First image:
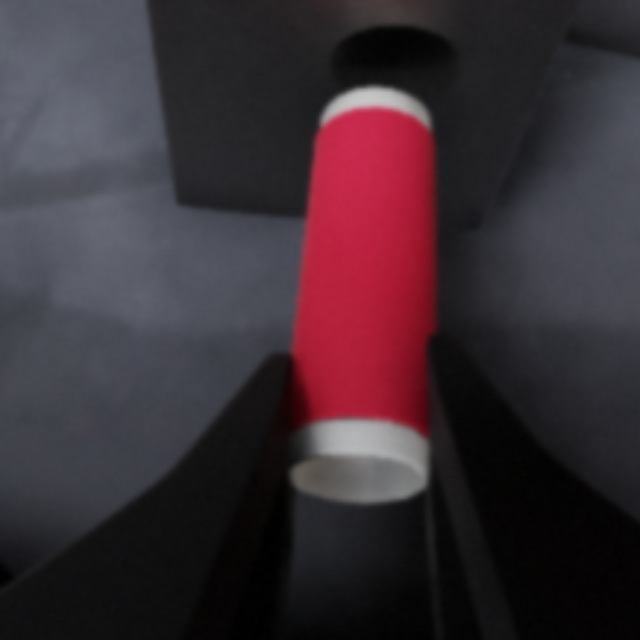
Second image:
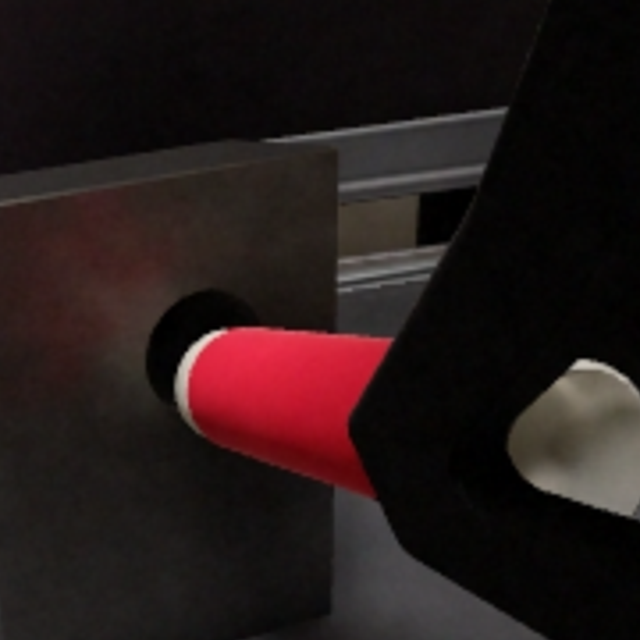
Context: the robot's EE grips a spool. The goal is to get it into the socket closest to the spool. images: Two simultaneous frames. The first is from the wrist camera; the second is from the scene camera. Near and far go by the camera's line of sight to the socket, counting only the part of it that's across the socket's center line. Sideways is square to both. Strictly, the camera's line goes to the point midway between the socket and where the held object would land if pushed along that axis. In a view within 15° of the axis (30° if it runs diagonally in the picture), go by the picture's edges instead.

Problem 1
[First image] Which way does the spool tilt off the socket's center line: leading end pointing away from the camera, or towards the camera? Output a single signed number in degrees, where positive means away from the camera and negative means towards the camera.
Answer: +11.3
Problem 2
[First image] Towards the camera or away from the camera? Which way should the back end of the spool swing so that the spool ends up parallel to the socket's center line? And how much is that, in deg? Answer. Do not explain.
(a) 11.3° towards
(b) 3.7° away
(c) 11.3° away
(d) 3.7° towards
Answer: c
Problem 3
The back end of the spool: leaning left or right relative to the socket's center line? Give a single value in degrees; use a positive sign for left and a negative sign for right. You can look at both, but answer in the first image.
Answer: 0.0
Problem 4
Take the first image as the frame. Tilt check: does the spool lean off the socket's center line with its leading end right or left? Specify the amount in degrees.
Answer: 0.0°
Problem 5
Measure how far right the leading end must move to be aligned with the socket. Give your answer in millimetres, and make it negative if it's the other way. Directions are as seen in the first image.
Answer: +3
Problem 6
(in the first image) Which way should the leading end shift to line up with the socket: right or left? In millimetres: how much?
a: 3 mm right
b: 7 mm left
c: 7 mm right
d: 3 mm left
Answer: a
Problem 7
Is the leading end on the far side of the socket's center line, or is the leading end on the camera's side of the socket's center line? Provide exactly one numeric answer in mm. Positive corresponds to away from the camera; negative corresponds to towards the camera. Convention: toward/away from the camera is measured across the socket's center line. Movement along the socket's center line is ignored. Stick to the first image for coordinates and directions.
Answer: +2
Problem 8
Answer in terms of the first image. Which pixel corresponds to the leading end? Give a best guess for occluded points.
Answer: [376, 124]
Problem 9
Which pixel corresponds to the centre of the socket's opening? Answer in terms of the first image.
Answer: [395, 66]
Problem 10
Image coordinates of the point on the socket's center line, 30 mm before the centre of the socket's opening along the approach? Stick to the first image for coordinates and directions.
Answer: [390, 238]
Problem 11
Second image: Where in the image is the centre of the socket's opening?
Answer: [205, 352]
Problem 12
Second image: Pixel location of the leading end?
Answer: [225, 385]
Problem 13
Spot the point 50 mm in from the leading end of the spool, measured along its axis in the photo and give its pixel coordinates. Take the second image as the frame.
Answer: [507, 444]
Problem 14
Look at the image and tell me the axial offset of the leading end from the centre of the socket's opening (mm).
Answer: 10 mm
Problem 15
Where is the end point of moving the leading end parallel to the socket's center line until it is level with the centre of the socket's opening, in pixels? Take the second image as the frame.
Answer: [191, 366]
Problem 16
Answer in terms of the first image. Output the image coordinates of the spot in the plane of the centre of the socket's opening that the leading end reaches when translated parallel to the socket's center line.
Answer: [378, 71]
